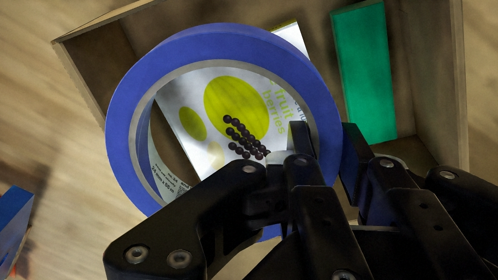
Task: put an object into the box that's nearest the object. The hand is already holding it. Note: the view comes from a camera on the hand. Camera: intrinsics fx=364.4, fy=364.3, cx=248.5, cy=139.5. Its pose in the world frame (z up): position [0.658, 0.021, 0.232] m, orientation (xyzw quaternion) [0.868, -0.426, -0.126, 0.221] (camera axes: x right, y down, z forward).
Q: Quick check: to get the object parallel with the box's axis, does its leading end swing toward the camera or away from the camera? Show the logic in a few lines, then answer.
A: Leading end at (228, 130)
20 mm back along its center line: (224, 149)
If it were straight, that would be at (224, 152)
The difference has a component of 2.8 px toward the camera
At about 1.93 px/mm, that's 2.8 / 1.93 = 1.5 mm
Its back end leans asin(1.5 / 20) = 4° that way, so its leading end points away from the camera
=> Toward
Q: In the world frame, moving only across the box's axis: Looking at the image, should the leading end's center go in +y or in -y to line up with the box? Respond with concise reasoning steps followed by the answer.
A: Move right ≈ 26.7 mm, along [0.59, -0.81, 0.00]
Move away from the camera ≈ 1.2 mm, along [-0.81, -0.59, 0.00]
y: 26.7 × -0.81 + 1.2 × -0.59 = -22.3 mm
=> -y
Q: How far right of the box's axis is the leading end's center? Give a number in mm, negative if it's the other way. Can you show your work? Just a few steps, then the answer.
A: Leading end at (228, 130), box at (281, 131)
Gap along the axis ≈ 4.2 mm
Pushed straight in, it lands at (228, 127)
Its miss has a component of 53.3 px left
Scale that way ≈ 1.99 px/mm
Offset = 53.3 / 1.99 = 26.8 mm
=> -26.8
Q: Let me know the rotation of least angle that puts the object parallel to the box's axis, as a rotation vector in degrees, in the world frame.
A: [2, -4, 0]
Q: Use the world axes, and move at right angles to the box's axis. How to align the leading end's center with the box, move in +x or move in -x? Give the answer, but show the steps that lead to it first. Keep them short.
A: Move right ≈ 26.7 mm, along [0.59, -0.81, 0.00]
Move away from the camera ≈ 1.2 mm, along [-0.81, -0.59, 0.00]
x: 26.7 × 0.59 + 1.2 × -0.81 = 14.8 mm
=> +x
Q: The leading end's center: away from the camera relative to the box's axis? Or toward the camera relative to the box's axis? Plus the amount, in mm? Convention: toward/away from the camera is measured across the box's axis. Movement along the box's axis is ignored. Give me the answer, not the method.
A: Toward, 1.2 mm
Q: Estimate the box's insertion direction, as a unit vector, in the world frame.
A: [0.00, 0.00, -1.00]
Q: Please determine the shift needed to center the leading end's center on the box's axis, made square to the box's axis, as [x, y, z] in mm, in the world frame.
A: [14.7, -22.3, 0.0]
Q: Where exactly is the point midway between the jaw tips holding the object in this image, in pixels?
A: (320, 140)
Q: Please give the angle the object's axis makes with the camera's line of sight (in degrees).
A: 24°
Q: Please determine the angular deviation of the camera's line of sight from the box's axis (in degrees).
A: 28°
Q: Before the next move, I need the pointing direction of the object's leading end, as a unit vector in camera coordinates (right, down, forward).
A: [0.02, -0.43, 0.90]
